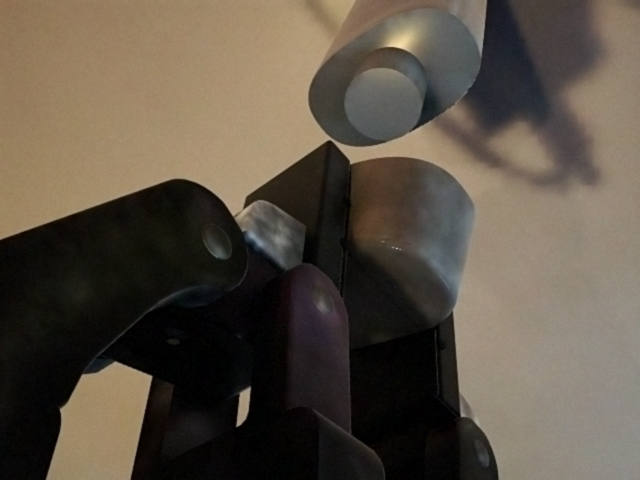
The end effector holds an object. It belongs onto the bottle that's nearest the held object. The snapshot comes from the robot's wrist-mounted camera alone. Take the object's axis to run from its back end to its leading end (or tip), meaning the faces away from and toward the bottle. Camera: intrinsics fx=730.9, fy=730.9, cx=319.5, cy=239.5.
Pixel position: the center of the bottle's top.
(382, 105)
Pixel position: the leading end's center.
(365, 223)
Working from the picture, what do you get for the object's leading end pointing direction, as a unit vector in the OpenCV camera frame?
[0.29, -0.71, 0.64]
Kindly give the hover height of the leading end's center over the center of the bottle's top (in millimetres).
37
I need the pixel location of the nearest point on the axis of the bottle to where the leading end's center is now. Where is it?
(356, 185)
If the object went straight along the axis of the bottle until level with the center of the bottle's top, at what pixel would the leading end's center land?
(389, 139)
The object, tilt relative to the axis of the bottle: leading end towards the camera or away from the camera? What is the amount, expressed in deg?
13.4 degrees towards
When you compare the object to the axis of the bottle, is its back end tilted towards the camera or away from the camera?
away
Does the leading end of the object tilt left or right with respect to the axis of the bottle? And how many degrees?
2.4 degrees right
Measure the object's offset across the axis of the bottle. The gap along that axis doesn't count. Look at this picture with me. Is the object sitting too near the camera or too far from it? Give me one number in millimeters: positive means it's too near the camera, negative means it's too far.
-8 mm
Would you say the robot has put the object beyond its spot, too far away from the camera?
Yes
